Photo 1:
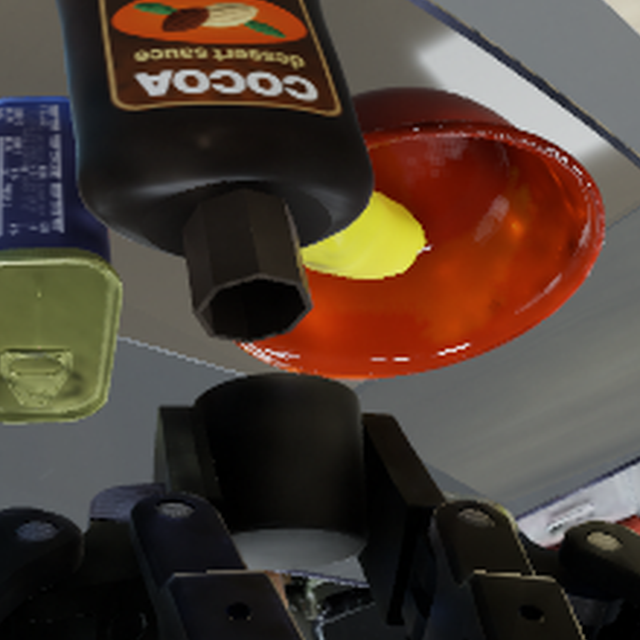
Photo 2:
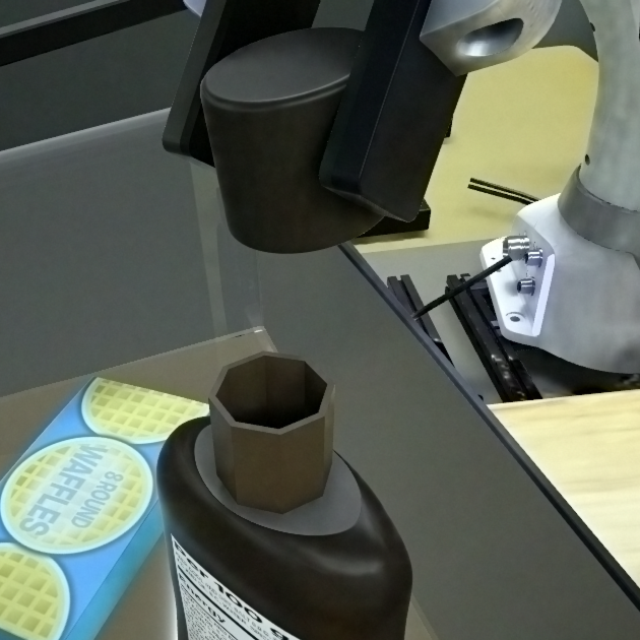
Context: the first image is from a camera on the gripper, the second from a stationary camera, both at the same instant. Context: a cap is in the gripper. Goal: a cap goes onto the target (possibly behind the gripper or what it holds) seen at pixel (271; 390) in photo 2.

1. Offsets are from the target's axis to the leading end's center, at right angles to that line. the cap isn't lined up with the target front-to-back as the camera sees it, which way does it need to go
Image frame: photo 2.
forward, toward the camera
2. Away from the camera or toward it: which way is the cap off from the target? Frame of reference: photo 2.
away
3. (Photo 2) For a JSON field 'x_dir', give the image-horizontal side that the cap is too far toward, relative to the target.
right
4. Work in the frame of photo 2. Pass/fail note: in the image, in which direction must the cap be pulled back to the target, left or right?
Left
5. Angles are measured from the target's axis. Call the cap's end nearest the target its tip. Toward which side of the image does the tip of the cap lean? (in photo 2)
Right
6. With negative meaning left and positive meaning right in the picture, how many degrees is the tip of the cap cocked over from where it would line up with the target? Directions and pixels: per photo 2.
8°
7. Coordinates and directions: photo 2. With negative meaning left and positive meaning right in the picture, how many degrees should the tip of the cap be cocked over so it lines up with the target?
-8°
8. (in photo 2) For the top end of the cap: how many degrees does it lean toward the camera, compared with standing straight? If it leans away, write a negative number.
+2°
